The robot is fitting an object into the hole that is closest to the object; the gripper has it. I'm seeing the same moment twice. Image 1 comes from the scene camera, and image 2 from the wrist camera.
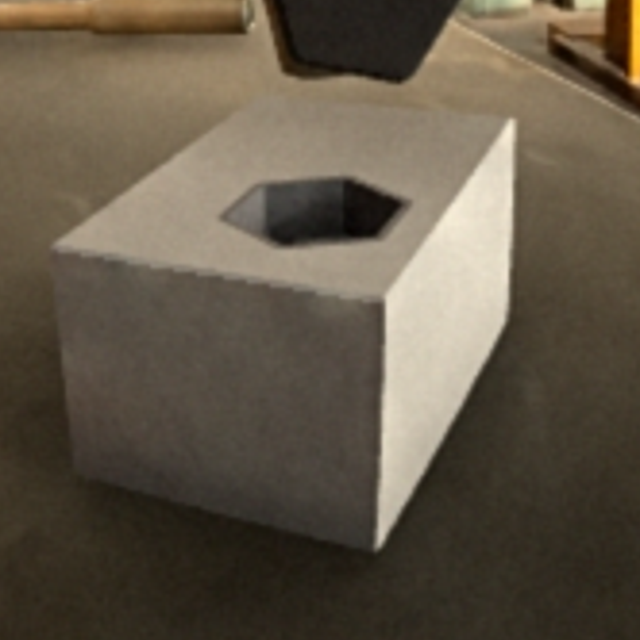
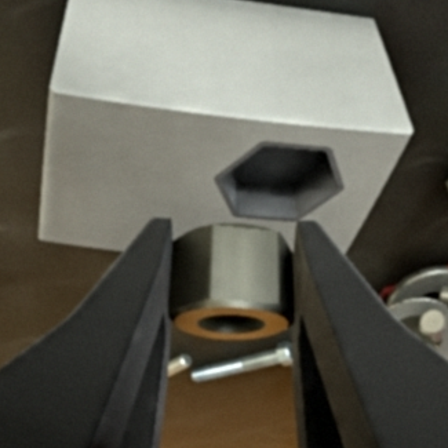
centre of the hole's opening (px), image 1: (316, 209)
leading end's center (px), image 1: (359, 60)
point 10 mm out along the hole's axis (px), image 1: (313, 131)
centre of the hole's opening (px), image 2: (280, 184)
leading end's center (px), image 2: (232, 245)
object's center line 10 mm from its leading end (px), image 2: (231, 304)
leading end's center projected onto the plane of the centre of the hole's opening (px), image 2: (227, 169)
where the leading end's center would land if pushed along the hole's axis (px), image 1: (363, 182)
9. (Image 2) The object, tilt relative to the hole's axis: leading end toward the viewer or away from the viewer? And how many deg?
toward, 11.1°
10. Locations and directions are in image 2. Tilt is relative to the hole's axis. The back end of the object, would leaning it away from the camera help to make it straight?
No
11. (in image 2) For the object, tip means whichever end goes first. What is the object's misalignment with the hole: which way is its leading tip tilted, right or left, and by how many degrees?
Right, 5.4 degrees
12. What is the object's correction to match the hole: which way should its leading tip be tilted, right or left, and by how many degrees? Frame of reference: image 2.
Left, 5.4 degrees
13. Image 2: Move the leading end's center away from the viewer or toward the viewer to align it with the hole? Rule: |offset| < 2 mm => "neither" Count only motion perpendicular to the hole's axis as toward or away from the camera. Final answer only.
away
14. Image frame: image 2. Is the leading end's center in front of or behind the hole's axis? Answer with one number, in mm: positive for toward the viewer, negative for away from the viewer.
5.5
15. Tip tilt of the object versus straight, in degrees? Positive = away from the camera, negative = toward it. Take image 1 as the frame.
-6.0°
